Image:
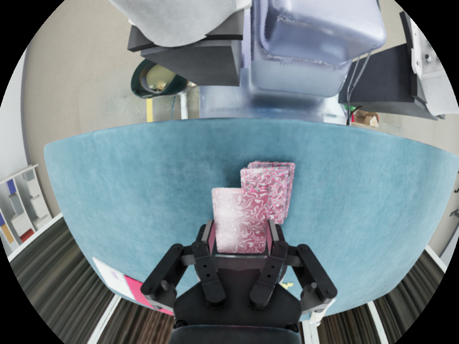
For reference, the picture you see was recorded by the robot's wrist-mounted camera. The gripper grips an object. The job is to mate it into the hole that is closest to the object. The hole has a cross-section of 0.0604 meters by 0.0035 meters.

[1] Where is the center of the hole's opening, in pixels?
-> (241, 256)
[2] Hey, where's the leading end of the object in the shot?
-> (241, 253)
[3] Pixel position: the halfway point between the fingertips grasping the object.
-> (240, 228)
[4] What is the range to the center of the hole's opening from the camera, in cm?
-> 21.4 cm
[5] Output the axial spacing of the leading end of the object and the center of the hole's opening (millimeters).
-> 3.3 mm
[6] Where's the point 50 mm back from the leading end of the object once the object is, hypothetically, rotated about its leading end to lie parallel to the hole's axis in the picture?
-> (242, 222)
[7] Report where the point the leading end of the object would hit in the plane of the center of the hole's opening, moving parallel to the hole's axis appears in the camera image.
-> (241, 254)
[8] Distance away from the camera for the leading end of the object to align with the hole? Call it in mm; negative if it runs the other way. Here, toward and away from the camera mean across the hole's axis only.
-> -3.5
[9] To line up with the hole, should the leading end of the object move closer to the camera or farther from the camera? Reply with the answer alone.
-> closer
